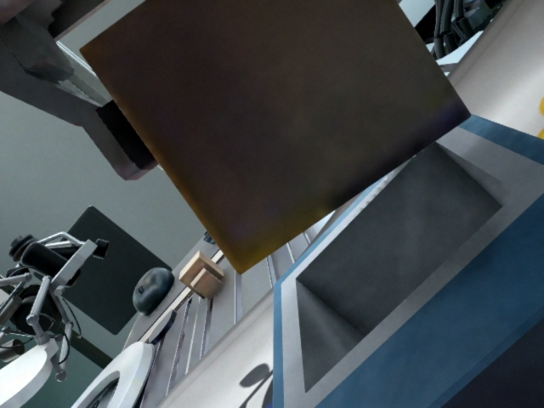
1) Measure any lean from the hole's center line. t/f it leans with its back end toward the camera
false
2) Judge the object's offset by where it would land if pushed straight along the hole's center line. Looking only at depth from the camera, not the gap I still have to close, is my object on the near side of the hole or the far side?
It's on the far side.
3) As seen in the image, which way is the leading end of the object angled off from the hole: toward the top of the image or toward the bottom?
bottom
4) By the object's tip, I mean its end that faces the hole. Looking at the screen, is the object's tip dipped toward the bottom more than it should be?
Yes
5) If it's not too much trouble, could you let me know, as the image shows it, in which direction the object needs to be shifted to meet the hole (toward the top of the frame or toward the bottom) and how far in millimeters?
Toward the bottom of the frame, 4.3 mm
